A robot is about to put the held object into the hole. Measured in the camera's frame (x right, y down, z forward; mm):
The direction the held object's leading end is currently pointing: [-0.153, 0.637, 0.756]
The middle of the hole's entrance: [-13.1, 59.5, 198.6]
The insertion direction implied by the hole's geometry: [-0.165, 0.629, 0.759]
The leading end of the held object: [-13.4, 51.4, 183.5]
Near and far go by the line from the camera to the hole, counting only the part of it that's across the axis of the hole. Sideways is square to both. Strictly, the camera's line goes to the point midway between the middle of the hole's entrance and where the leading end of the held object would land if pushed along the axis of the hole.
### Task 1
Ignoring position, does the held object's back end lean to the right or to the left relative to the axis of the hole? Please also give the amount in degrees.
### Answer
Left, 1 degree
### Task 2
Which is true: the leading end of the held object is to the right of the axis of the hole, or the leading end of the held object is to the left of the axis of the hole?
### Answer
Left
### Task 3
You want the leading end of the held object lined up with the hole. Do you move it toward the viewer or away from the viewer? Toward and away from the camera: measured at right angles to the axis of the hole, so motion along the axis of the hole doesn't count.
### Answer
Away
